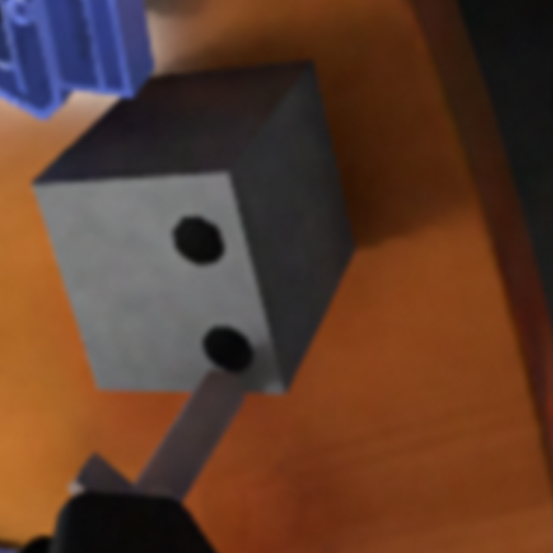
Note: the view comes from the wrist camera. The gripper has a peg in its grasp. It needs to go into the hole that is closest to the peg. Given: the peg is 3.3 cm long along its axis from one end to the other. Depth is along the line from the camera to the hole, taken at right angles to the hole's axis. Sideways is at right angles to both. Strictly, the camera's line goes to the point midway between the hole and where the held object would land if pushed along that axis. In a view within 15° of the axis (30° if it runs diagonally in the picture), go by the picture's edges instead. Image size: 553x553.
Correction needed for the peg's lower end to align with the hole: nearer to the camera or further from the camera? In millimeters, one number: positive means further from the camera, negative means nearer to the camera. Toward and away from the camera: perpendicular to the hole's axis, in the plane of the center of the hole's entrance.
-3

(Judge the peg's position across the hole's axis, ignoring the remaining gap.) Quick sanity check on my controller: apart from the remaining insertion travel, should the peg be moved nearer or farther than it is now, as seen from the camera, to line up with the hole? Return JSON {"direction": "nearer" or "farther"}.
{"direction": "nearer"}

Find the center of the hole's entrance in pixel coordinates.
(227, 348)

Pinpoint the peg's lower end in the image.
(223, 388)

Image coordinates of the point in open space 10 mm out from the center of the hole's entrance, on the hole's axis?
(201, 393)

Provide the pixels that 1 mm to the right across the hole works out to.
7.3

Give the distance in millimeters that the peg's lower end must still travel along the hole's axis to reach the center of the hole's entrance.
3 mm

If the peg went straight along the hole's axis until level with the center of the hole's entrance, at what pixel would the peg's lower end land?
(232, 372)

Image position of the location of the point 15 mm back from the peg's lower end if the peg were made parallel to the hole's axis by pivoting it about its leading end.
(182, 461)

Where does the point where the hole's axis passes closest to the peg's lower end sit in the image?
(219, 363)

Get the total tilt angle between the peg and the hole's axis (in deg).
2.0
